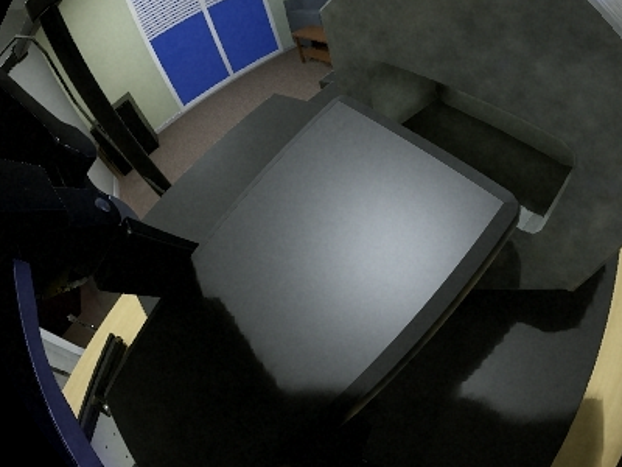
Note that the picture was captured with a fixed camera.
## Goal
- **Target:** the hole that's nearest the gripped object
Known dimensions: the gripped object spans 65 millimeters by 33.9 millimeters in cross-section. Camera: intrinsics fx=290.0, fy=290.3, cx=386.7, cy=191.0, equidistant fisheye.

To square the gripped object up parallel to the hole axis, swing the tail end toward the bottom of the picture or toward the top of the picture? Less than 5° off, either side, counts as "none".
up
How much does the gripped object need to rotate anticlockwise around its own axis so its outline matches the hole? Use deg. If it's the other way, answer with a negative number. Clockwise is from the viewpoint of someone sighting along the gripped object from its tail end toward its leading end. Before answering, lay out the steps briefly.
Across its leading end, its midline runs from [357, 119] to [514, 219]
Matched to the hole, that would run from [360, 123] to [516, 216]
So it's rolled about 5° clockwise
Final answer: 5
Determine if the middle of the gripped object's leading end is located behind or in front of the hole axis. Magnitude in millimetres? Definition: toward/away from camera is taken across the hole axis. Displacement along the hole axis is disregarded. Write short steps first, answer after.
Leading end at [427, 161], hole at [452, 142]
Gap along the axis ≈ 4.4 mm
Pushed straight in, it lands at [436, 154]
Its miss has a component of 19.3 px away from the viewer
Scale that way ≈ 1.99 px/mm
Offset = 19.3 / 1.99 = 9.7 mm
Final answer: behind, 9.7 mm
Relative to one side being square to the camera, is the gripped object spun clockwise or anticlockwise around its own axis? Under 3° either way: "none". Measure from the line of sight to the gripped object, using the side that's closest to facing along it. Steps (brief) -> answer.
Across its leading end, its midline runs from [357, 119] to [514, 219]
Square to the camera, that would run from [352, 98] to [500, 228]
So it's rolled about 23° anticlockwise
Final answer: anticlockwise
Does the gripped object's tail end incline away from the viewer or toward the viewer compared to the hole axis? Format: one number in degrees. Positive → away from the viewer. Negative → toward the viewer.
11
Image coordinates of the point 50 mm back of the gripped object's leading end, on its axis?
[315, 289]
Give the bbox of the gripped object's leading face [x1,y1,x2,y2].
[344, 88, 527, 235]
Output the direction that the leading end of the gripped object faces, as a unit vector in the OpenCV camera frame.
[0.65, -0.73, 0.20]
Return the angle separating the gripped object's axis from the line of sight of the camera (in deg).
69°
